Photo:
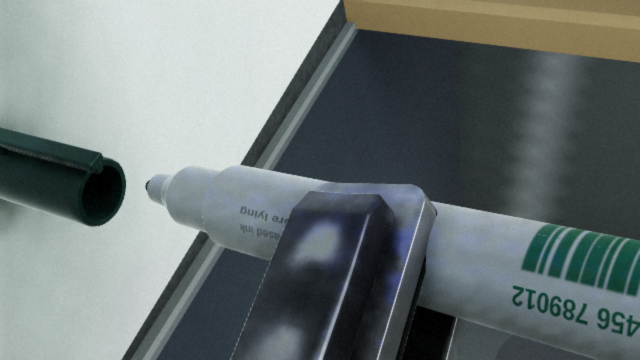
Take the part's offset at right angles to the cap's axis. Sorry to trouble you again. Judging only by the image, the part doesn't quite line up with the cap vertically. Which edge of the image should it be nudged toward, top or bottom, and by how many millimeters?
Bottom, 4.6 mm
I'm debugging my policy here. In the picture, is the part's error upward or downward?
Upward
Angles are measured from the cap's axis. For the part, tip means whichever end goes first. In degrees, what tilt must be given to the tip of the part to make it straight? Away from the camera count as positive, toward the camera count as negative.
-16°
